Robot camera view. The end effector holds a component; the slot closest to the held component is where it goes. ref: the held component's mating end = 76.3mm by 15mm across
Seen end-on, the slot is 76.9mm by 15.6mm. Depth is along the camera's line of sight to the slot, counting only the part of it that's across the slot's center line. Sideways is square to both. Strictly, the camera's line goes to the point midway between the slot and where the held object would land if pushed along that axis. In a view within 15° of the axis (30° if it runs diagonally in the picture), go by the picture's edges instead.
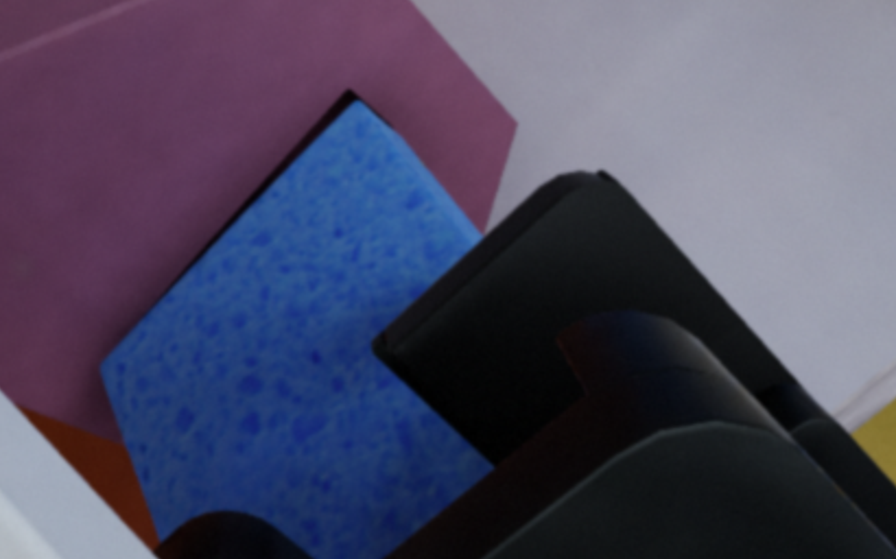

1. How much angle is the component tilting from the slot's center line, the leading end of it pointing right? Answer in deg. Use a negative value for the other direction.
2.8

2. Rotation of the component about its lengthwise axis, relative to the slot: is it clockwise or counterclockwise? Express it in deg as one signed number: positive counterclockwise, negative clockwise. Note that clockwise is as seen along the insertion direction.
0.7

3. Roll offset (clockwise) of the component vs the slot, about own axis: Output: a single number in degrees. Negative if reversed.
-0.7

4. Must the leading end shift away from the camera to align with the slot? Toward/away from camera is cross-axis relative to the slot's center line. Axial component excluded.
yes

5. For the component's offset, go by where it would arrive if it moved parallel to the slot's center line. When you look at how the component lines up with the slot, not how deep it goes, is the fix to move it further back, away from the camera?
Yes

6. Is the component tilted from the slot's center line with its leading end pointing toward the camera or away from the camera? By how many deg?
toward, 2.4 deg

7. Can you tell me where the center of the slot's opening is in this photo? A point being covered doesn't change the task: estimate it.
[244, 247]

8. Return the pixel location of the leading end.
[239, 253]

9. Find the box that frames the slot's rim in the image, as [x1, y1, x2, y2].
[103, 85, 394, 382]

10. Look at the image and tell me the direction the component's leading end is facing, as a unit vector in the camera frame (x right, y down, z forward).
[-0.36, -0.69, 0.63]

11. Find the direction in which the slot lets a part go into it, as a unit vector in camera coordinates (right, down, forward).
[-0.38, -0.64, 0.66]

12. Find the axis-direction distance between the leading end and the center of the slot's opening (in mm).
6.6 mm
